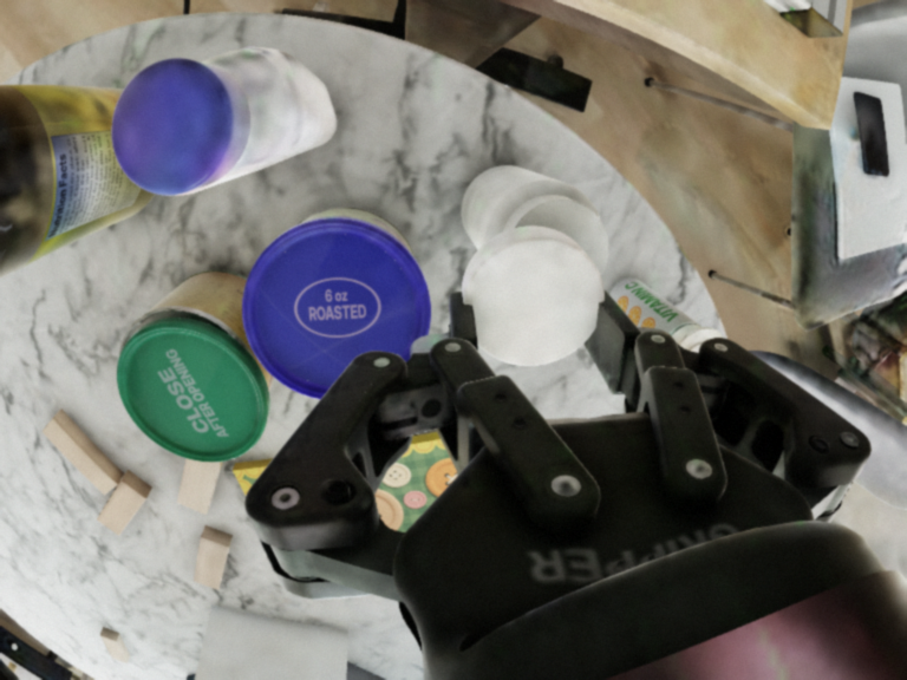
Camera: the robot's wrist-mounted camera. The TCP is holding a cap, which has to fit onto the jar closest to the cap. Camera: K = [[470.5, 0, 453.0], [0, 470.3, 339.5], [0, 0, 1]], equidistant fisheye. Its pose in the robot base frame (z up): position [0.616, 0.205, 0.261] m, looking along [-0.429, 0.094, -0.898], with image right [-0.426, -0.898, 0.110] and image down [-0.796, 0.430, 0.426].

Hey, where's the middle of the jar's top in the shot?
[559, 253]

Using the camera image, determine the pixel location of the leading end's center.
[528, 289]

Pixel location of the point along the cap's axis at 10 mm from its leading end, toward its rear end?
[534, 301]

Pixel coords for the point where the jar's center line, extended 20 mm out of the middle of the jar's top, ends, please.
[578, 268]

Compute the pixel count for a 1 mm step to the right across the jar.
2.5

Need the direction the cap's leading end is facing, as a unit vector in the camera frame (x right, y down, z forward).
[-0.04, -0.48, 0.87]

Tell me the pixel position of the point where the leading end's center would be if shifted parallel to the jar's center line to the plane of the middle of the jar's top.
[520, 278]

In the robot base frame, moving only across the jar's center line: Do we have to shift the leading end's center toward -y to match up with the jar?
yes

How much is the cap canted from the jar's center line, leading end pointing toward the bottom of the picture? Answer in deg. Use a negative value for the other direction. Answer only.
-4

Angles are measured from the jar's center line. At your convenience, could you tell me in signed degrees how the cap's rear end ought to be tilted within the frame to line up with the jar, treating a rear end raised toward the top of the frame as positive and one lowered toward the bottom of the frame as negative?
+4°

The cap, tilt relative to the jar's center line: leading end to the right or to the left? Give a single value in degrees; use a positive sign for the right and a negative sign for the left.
4

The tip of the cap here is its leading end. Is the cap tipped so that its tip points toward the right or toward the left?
Its tip points toward the right.

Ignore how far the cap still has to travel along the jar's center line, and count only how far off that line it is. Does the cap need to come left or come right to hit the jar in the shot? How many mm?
Right, 15.0 mm

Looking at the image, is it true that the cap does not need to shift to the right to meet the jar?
No

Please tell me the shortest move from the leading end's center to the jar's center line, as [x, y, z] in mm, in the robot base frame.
[2.5, -17.8, 0.0]

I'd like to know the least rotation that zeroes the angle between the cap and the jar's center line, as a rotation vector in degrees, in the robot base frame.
[5, 1, 0]

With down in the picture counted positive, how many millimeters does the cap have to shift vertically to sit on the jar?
-9.9 mm

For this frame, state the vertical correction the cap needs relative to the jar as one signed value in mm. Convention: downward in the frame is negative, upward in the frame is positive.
+9.9 mm

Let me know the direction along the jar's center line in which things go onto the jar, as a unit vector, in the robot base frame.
[0.00, 0.00, -1.00]

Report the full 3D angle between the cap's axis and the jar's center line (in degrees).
6

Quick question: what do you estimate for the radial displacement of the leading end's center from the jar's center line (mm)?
18.0
